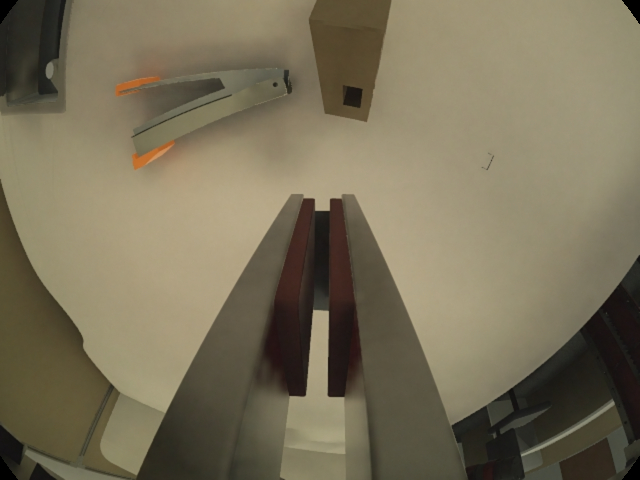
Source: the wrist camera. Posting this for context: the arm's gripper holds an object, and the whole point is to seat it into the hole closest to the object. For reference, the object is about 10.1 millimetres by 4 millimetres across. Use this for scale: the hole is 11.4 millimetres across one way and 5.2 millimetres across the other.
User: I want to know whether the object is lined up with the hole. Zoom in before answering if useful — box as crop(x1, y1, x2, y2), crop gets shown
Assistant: crop(150, 20, 520, 390)
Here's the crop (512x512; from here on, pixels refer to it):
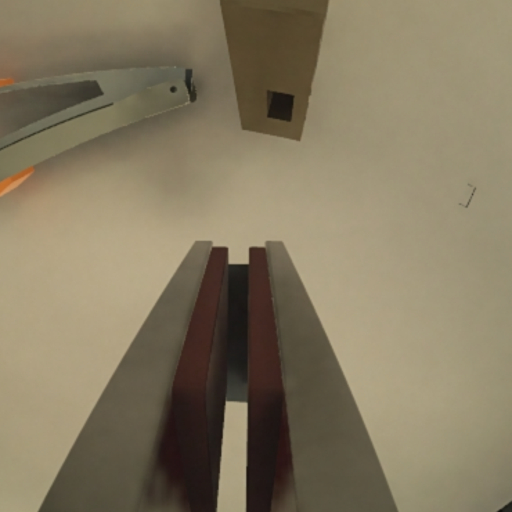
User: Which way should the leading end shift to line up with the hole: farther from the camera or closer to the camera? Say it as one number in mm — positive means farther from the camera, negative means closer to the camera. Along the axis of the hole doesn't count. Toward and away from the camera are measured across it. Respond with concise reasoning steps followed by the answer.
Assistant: Leading end at x=241, y=265, hole at x=279, y=106
Gap along the axis ≈ 32.7 mm
Pushed straight in, it lands at x=277, y=117
Its miss has a component of 10.5 px farther from the camera
Scale that way ≈ 2.22 px/mm
Offset = 10.5 / 2.22 = 4.7 mm
=> -4.7
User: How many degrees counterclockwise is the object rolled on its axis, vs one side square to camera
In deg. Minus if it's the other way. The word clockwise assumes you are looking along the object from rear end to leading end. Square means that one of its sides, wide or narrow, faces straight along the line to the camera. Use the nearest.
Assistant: 8
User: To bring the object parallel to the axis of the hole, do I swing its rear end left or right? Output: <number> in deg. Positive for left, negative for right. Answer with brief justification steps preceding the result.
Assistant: Leading end at x=241, y=265
20 mm back along its center line: x=240, y=365
If it were straight, that would be at x=218, y=363
The difference has a component of 22.7 px right
At about 5.02 px/mm, that's 22.7 / 5.02 = 4.5 mm
Its rear end leans asin(4.5 / 20) = 13° that way, so its leading end points left
=> 13
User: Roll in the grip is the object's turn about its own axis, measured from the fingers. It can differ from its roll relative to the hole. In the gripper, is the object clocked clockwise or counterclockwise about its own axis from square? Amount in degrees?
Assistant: 7° counterclockwise
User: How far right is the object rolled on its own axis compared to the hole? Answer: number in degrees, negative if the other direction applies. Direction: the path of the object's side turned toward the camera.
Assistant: -4
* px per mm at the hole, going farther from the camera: 2.3
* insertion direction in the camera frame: [0.23, -0.97, -0.04]
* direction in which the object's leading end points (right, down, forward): [0.01, -1.00, -0.06]
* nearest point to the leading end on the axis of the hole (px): x=241, y=263
